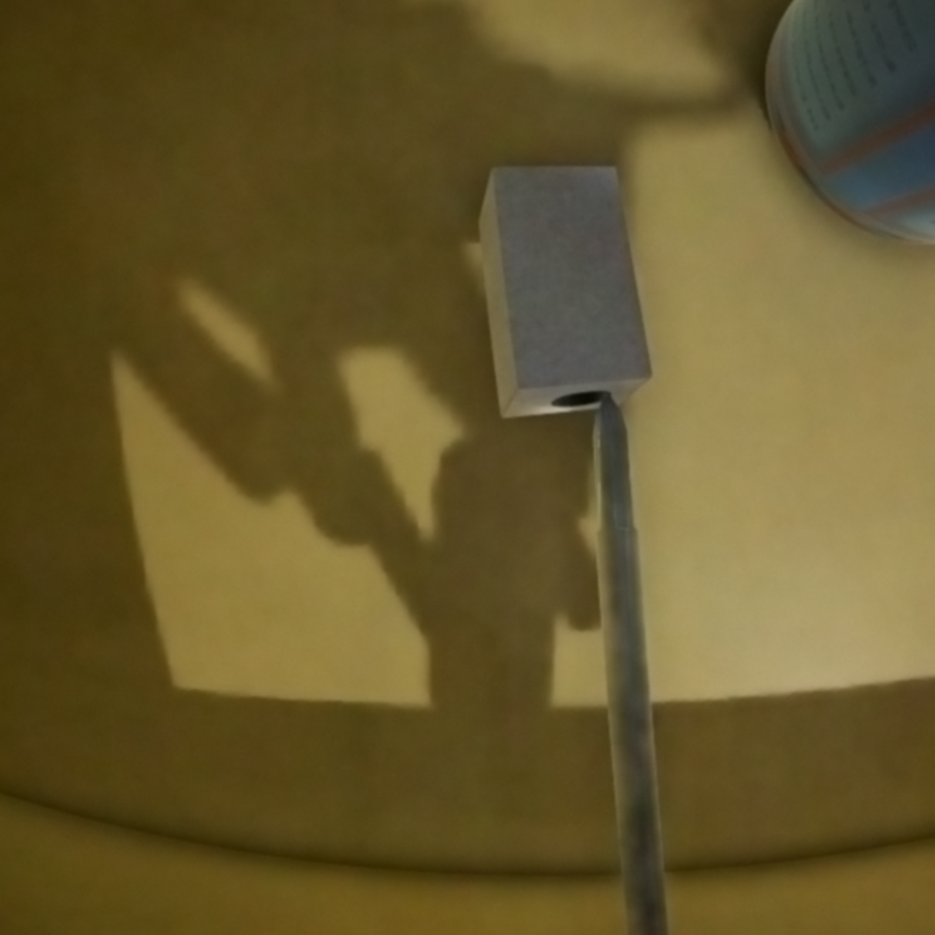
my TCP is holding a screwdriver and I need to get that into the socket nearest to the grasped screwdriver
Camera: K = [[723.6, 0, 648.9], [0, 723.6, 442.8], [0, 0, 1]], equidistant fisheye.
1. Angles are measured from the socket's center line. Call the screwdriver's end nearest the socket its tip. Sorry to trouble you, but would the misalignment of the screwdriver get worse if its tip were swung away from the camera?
Yes
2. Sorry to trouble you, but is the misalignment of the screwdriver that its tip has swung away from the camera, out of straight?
Yes
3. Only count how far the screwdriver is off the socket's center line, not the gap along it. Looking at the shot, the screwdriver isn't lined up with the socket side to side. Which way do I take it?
Left
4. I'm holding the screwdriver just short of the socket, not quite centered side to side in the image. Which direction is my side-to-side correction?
Leftward.
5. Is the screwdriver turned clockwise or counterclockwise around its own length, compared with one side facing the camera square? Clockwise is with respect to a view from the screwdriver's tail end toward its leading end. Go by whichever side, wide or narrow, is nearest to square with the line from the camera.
clockwise
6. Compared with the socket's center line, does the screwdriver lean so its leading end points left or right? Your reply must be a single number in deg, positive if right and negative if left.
5
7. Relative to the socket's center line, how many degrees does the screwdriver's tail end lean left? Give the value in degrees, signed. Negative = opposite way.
5
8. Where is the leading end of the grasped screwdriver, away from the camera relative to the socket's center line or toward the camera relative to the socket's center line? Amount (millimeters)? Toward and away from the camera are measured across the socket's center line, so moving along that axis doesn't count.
0 mm
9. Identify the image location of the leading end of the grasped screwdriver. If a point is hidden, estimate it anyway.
(607, 397)
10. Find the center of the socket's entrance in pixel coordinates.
(581, 399)
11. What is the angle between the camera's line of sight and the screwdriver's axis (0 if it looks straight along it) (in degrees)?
76°
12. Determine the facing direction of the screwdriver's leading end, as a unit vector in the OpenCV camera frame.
[-0.07, -0.98, 0.17]
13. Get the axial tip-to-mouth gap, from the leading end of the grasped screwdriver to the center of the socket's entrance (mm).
0 mm
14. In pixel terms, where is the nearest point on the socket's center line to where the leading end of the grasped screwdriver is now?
(581, 400)
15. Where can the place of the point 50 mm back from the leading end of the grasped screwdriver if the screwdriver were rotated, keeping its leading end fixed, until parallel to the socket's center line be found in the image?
(659, 703)
